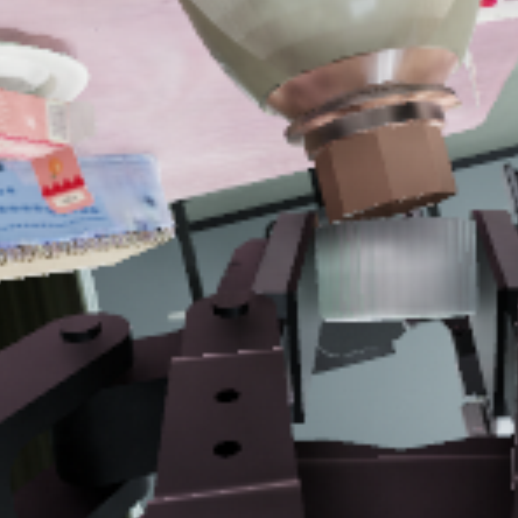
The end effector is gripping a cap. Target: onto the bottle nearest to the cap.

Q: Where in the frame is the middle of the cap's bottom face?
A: [396, 225]
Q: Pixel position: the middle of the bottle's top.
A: [394, 209]
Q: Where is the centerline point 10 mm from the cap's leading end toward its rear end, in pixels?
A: [398, 281]
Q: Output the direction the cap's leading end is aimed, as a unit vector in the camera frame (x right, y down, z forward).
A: [-0.04, -0.99, 0.10]
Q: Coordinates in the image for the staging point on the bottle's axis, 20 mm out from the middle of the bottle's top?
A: [421, 318]
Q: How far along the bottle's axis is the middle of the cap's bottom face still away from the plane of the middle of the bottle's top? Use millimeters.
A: 3 mm
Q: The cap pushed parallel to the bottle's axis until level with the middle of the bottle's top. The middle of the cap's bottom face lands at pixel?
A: [392, 209]
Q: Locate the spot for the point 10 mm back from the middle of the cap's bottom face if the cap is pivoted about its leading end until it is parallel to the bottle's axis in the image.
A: [409, 280]
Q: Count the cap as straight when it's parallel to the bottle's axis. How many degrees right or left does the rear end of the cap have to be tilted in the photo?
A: 11.5° right.
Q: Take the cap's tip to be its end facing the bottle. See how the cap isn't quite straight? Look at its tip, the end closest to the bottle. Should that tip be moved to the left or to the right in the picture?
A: Left
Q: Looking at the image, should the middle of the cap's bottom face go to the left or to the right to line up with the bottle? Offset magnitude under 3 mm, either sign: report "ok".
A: ok
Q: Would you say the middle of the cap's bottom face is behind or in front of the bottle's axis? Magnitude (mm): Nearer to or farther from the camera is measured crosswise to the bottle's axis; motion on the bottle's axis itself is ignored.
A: Unclear from this view: probably between 6 mm in front and 17 mm behind. I'd look again from closer, or from another side.
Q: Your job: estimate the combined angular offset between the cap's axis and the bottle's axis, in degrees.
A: 11.5
